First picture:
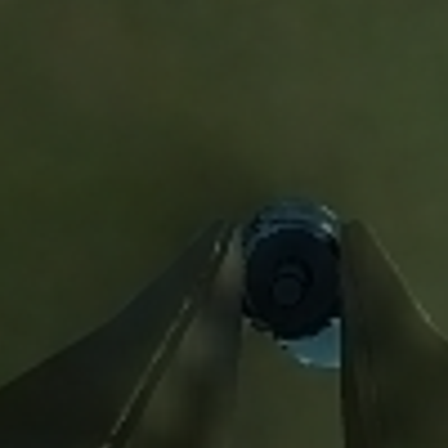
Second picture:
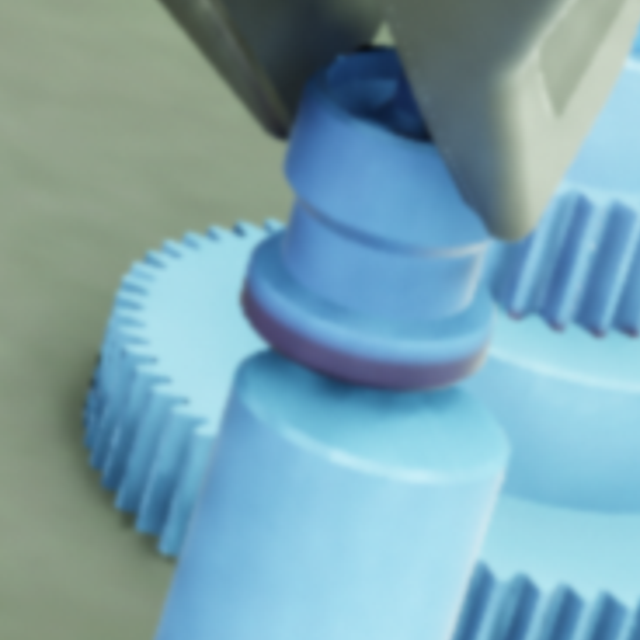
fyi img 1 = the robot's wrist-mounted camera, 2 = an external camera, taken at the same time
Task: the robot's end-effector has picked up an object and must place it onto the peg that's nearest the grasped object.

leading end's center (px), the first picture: [296, 259]
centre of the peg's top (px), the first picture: [329, 299]
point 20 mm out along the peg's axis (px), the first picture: [329, 318]
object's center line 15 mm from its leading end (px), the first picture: [290, 279]
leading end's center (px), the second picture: [361, 331]
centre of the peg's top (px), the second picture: [375, 405]
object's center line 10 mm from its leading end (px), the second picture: [402, 175]
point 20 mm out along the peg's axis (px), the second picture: [477, 81]
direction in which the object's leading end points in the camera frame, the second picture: [-0.21, 0.88, 0.43]
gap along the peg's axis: 1.5 mm
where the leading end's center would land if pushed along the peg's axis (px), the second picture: [354, 355]
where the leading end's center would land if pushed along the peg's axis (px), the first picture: [296, 258]
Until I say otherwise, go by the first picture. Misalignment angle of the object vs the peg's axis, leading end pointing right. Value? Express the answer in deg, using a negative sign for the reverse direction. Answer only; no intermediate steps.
1
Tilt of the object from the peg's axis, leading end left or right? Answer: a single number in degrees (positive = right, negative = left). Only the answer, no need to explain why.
1
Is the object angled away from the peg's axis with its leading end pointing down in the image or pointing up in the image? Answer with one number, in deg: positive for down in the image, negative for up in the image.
-4
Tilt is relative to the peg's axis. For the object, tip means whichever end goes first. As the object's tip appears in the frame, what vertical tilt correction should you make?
Tip tilted down
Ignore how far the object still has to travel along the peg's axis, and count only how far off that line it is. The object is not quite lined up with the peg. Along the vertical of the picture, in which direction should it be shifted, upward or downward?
Downward
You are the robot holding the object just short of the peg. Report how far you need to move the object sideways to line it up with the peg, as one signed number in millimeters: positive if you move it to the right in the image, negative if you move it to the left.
+4.0 mm
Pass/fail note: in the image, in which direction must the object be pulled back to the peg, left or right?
Right
